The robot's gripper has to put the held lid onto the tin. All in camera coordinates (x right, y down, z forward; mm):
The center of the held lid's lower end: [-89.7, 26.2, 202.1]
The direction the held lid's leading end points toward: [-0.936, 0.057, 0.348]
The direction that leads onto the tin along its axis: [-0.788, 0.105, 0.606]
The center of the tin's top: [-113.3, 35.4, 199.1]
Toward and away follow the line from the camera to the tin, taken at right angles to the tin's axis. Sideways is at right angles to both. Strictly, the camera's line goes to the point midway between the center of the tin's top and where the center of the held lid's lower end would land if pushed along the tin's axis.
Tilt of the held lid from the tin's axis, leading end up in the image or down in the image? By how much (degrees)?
up, 1°

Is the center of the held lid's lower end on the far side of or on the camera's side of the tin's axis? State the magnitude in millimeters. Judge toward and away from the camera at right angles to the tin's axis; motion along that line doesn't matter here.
far side, 16.0 mm

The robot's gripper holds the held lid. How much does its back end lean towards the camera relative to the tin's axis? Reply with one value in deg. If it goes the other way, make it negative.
-17

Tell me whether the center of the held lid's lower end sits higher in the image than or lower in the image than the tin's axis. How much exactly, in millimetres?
higher, 9.0 mm
